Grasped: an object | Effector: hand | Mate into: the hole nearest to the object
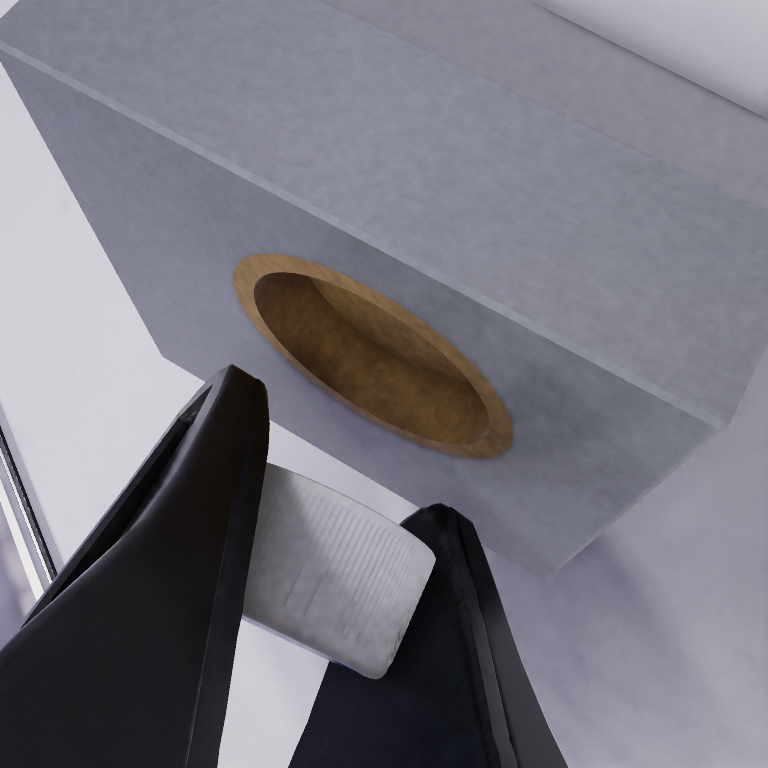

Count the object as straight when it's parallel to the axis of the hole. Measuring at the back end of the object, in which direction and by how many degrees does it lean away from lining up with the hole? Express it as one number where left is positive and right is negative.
-7°
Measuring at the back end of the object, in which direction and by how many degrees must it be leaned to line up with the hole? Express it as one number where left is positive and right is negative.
+7°
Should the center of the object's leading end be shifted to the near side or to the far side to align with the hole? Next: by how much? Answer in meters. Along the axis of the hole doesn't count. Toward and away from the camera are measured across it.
Near side, 0.0083 m
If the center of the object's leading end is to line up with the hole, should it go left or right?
Left
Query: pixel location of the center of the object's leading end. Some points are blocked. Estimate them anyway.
(325, 509)
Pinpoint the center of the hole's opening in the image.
(368, 364)
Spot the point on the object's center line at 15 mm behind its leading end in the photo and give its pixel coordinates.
(271, 623)
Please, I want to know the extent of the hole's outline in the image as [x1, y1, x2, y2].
[254, 272, 488, 444]
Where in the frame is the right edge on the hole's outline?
(482, 439)
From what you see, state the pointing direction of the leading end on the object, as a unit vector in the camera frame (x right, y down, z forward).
[0.41, -0.86, 0.32]
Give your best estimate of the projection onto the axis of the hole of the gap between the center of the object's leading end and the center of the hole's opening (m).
0.0163 m
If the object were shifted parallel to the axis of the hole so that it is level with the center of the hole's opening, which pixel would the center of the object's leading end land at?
(391, 405)
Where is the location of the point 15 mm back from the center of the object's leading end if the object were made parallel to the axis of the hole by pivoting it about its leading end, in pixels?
(257, 615)
